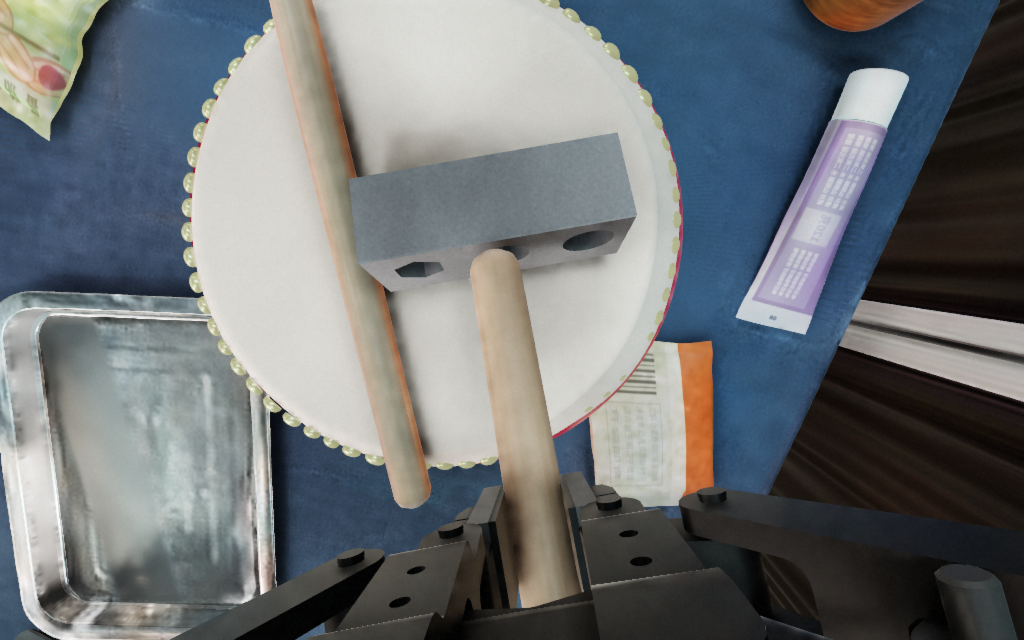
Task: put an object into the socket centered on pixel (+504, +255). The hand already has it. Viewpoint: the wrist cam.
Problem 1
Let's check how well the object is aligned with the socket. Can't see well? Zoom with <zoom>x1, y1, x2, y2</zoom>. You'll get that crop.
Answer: <zoom>360, 120, 630, 390</zoom>
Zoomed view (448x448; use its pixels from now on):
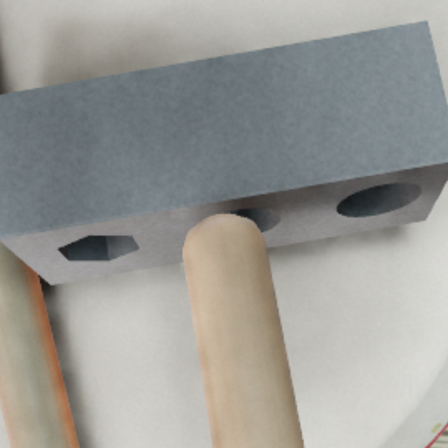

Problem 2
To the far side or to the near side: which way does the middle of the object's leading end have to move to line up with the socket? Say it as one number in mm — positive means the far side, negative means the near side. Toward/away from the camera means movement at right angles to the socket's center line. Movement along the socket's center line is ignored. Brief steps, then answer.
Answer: Leading end at (219, 223), socket at (239, 224)
Gap along the axis ≈ 3.1 mm
Pushed straight in, it lands at (217, 207)
Its miss has a component of 20.8 px to the near side
Scale that way ≈ 1.76 px/mm
Offset = 20.8 / 1.76 = 11.8 mm
Answer: 11.8

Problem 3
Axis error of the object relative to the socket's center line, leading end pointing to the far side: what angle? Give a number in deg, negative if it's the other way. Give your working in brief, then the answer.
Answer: If it were straight, the object would be seen about 70° from end-on
It's seen about 65° from end-on
Its rear end leans 70 - 65 = 5° to the near side, so its leading end points to the far side
Answer: 5

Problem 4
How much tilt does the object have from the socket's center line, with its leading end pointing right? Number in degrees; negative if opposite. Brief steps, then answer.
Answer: Leading end at (219, 223)
30 mm back along its center line: (246, 375)
If it were straight, that would be at (245, 378)
The difference has a component of 1.0 px right
At about 5.58 px/mm, that's 1.0 / 5.58 = 0.2 mm
Its rear end leans asin(0.2 / 30) = 0° that way
Answer: 0

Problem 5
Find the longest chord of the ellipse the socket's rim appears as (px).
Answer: 86

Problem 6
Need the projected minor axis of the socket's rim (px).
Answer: 29

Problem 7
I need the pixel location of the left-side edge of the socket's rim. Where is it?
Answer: (196, 232)

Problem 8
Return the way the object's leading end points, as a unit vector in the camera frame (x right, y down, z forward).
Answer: [-0.17, -0.94, 0.29]
